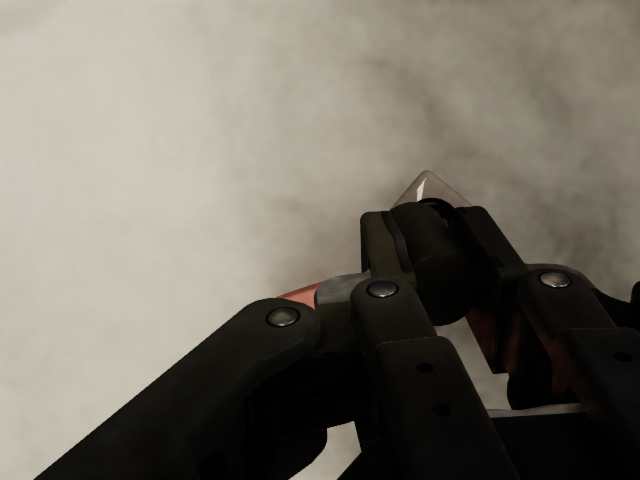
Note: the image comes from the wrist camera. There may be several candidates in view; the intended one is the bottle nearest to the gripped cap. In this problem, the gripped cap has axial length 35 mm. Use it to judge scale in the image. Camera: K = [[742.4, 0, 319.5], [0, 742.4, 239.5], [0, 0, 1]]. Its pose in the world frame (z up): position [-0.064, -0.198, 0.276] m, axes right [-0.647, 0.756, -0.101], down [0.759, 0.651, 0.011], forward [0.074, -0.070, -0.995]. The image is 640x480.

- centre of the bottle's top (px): (437, 226)
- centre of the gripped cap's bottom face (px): (410, 233)
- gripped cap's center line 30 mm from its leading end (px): (435, 281)
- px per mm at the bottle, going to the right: 3.8
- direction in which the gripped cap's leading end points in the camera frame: [-0.06, -0.35, 0.94]
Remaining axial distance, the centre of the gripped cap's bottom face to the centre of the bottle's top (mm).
Unclear from nearly end-on: roughly 0 to 19 mm. A side view would settle it.
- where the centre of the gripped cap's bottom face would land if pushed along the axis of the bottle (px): (410, 233)
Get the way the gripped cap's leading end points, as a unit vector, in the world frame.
[-0.16, -0.34, -0.93]
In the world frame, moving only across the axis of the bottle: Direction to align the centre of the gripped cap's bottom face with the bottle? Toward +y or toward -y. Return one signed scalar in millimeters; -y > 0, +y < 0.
-4.4
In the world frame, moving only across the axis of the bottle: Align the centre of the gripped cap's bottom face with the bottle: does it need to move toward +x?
no
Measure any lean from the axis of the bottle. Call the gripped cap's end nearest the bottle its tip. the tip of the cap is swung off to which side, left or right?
left
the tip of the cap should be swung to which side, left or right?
right
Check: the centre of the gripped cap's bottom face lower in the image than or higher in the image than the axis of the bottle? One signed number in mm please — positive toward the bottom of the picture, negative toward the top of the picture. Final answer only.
+1.8
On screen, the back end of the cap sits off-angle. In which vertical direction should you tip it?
Up
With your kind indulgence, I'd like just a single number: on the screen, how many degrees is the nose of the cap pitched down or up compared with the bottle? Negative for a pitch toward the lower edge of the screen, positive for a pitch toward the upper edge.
+20°
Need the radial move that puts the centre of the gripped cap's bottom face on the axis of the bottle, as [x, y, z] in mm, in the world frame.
[-6.1, 4.4, 0.0]
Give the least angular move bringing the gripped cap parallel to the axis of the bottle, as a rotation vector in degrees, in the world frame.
[20, -9, 0]
